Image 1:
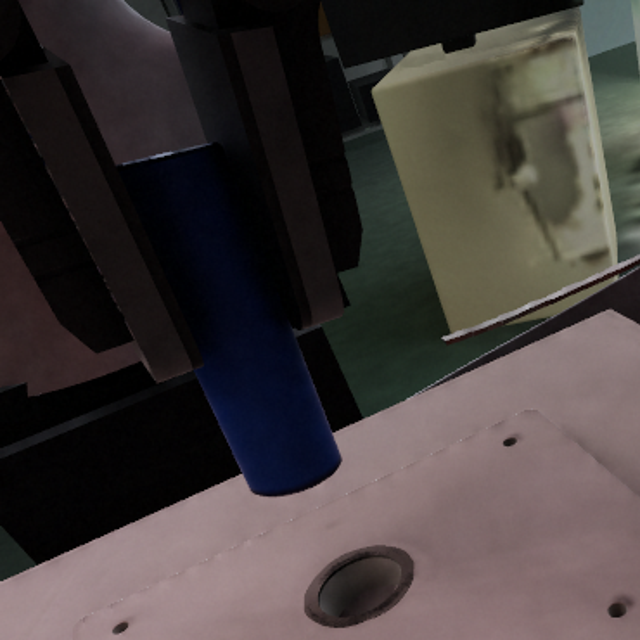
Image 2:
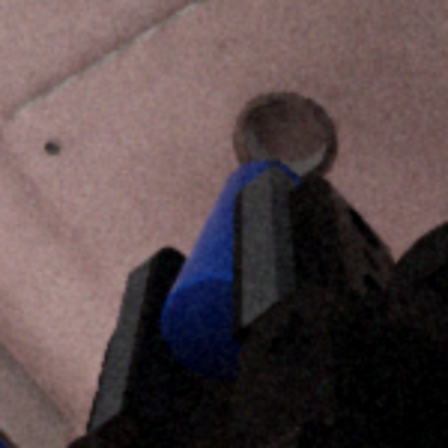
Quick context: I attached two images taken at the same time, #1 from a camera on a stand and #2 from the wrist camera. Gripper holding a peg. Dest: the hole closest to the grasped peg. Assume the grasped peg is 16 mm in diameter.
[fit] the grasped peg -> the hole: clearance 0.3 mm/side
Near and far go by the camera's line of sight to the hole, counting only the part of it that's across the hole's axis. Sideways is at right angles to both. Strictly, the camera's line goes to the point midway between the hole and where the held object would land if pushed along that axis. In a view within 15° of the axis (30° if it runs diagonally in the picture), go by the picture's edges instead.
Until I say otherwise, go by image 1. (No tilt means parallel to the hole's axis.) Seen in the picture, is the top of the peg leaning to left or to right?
right
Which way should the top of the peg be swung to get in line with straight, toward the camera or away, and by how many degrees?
Toward the camera, 5°
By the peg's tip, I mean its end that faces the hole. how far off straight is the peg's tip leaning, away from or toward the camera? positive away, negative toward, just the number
-5°
